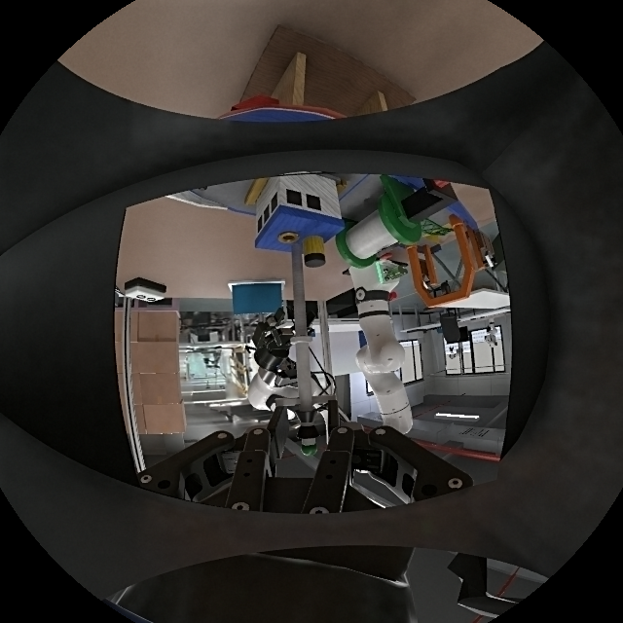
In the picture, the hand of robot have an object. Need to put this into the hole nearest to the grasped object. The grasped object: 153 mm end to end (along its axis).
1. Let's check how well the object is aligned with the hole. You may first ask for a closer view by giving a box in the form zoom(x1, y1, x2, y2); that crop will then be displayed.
zoom(260, 210, 360, 310)
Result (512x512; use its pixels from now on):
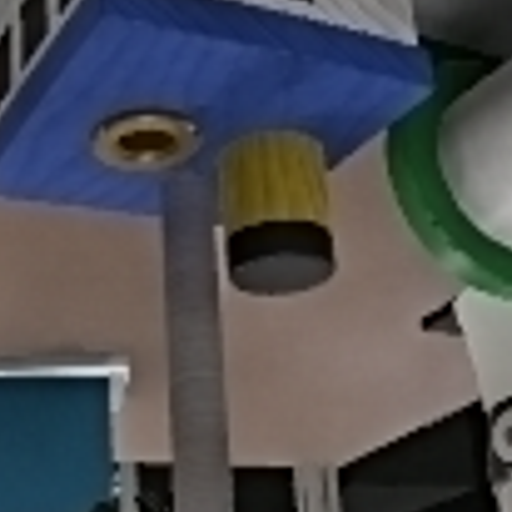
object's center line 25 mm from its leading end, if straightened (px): (197, 332)
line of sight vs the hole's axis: 62 degrees
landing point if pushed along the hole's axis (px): (183, 144)
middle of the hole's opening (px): (146, 146)

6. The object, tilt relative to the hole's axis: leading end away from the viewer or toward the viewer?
away

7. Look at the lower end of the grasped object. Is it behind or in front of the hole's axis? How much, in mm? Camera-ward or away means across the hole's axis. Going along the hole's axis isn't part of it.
0.3 mm behind
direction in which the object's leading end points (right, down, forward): [-0.07, -0.96, 0.27]
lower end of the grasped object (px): (185, 175)

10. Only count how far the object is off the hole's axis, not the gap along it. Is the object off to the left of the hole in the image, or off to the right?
It's off to the right.
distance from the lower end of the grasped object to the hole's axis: 5.7 mm
